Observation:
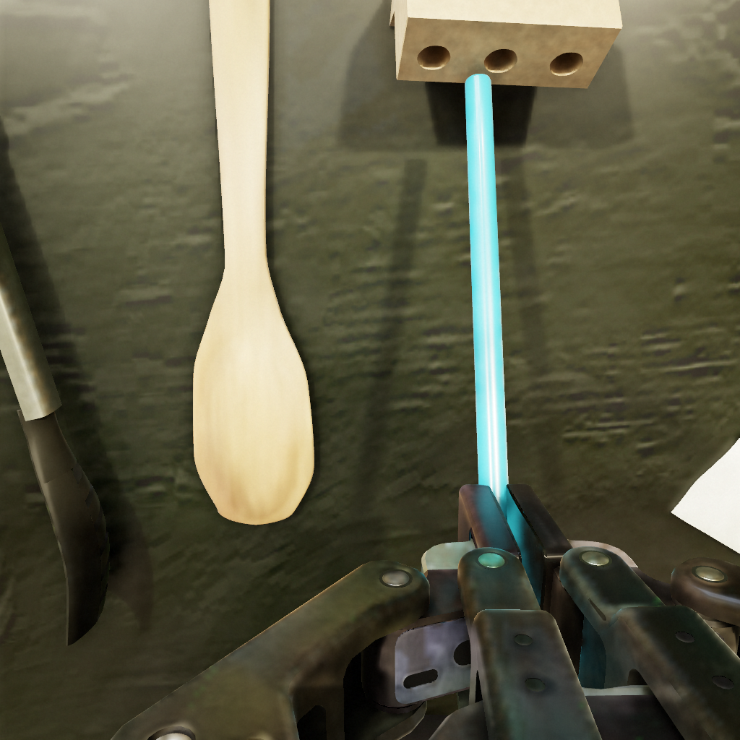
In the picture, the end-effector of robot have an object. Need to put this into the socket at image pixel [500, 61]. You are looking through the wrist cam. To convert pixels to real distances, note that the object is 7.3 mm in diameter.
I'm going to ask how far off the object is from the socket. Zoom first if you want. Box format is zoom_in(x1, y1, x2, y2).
zoom_in(390, 0, 560, 170)
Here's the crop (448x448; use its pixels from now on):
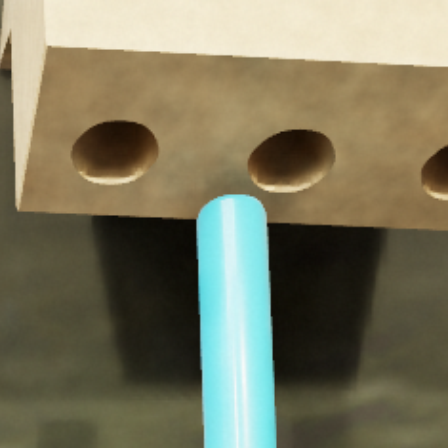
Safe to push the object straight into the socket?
Not yet. Tilt the object's rear end 5.8° toward the viewer, pivoting on its leading end. Shift the object 7 mm to the right and 3 mm toward the viewer. Then push it straight in.
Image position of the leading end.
(231, 210)
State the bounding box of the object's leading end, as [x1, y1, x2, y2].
[196, 189, 266, 230]
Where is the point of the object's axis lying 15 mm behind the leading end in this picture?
(236, 340)
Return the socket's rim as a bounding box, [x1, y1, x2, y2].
[247, 129, 335, 192]
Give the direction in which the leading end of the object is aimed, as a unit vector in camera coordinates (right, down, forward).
[-0.01, -0.98, 0.18]
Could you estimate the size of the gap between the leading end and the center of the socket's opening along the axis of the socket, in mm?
2
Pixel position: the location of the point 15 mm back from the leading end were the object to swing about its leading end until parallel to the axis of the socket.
(240, 331)
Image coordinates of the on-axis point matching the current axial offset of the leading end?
(292, 179)
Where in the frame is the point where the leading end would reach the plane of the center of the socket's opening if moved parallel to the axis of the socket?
(229, 192)
